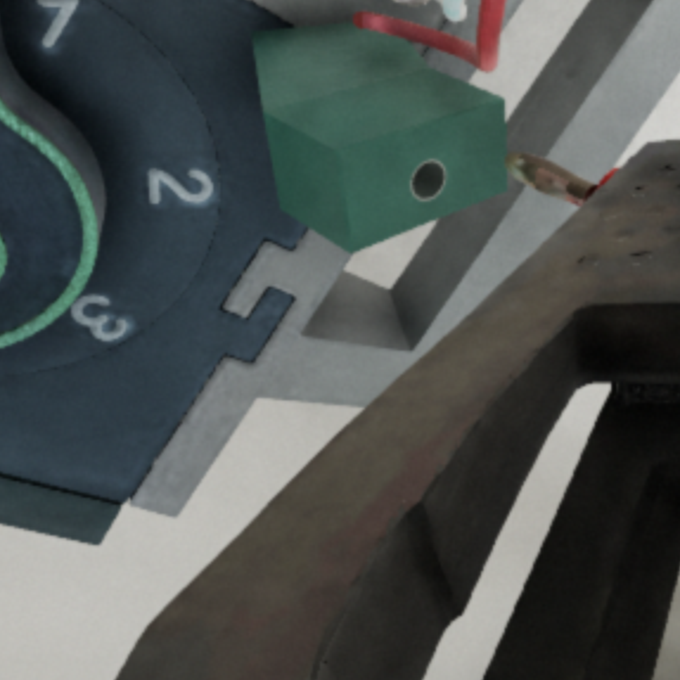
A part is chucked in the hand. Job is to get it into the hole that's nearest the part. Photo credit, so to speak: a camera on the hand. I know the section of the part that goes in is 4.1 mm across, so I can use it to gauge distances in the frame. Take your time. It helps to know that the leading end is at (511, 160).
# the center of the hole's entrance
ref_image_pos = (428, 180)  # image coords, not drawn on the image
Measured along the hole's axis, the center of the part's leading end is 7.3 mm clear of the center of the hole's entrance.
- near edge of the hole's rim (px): (414, 174)
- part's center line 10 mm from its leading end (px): (564, 185)
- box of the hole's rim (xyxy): [412, 161, 444, 198]
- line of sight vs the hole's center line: 43°
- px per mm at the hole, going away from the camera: 5.9
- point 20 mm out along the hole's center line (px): (534, 235)
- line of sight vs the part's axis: 46°
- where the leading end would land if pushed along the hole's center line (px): (474, 143)
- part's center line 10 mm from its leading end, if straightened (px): (565, 185)
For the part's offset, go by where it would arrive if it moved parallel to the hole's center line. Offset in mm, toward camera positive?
-4.4 mm
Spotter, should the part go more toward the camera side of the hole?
Yes
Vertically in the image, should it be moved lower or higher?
Lower
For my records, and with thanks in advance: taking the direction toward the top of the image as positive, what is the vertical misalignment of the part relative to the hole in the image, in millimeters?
+7.0 mm
